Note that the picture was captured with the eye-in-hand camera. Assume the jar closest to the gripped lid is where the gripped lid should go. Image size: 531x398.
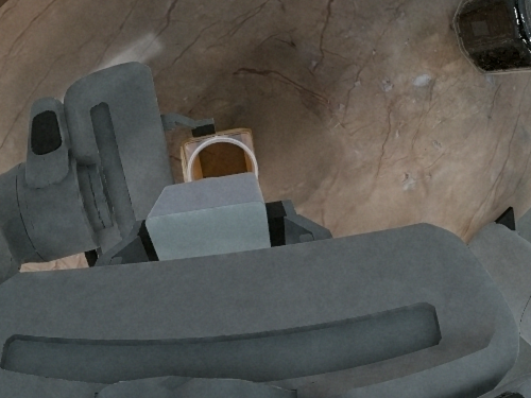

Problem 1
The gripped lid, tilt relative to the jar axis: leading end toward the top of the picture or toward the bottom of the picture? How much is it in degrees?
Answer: up, 16°
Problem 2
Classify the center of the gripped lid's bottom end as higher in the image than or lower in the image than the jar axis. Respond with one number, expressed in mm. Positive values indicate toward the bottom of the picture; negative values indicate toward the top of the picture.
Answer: 19.0
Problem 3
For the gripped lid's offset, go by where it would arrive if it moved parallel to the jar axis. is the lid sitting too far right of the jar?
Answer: no
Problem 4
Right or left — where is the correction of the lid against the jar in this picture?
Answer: Right
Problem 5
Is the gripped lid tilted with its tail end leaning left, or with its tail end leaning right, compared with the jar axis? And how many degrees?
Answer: left, 2°
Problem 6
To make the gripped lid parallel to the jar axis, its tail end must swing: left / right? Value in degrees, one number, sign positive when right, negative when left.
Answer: 2
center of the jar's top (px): (222, 174)
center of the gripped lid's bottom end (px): (217, 218)
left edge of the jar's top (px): (187, 173)
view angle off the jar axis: 9°
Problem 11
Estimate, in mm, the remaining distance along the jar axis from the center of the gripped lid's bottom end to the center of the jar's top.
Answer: Hard to tell from nearly end-on: about 35 to 57 mm. A look from the side would settle it.
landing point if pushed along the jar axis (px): (217, 200)
